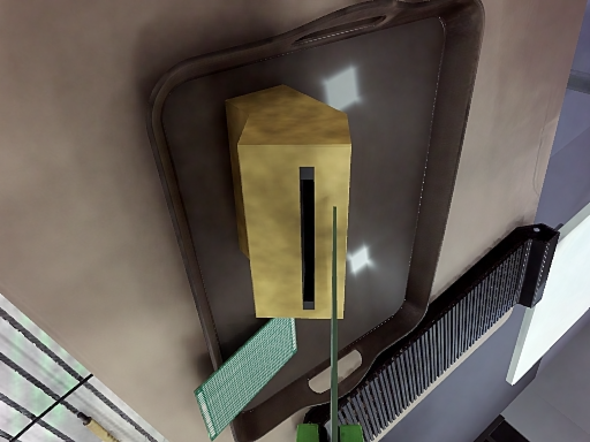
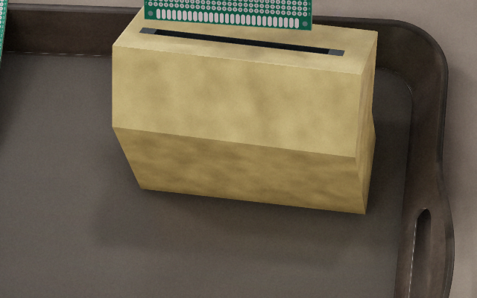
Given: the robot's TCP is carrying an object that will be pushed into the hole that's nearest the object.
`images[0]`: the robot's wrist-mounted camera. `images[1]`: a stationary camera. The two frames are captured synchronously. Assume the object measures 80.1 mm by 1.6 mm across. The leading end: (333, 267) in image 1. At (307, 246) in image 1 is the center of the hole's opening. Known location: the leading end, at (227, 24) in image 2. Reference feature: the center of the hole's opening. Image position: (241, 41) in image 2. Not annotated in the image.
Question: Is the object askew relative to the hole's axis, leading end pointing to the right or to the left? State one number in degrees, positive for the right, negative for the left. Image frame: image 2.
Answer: 2
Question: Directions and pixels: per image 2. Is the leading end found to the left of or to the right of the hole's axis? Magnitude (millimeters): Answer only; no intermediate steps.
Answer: Left, 6.8 mm
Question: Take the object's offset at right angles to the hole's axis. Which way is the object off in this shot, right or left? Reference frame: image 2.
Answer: It's off to the left.
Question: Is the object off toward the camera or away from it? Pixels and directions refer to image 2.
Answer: toward
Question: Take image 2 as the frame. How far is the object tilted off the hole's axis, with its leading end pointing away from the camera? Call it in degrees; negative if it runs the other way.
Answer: -2
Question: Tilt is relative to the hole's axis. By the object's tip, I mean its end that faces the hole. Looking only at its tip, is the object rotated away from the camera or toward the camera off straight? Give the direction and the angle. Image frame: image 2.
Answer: Toward the camera, 2°
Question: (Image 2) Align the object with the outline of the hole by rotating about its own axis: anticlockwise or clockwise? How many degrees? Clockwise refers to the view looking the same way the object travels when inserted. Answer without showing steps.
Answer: 0 degrees
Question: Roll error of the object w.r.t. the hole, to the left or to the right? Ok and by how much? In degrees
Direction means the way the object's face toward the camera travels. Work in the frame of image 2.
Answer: 0 degrees
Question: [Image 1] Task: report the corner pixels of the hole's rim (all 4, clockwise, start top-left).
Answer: (300, 179), (313, 179), (313, 301), (303, 301)
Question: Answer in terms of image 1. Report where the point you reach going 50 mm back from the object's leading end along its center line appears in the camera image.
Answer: (333, 342)
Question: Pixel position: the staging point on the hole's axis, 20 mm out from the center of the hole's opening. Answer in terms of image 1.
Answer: (306, 269)
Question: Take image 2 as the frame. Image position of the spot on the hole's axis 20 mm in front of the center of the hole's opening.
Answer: (242, 2)
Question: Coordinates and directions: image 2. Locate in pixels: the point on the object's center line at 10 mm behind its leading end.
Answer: (227, 4)
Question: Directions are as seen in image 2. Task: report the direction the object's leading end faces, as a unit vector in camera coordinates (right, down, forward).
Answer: [0.00, 0.91, 0.40]
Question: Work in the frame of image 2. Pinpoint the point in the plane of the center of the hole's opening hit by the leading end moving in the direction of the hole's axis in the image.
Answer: (226, 51)
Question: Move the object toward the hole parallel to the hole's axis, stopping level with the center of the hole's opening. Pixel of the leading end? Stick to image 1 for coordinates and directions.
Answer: (333, 252)
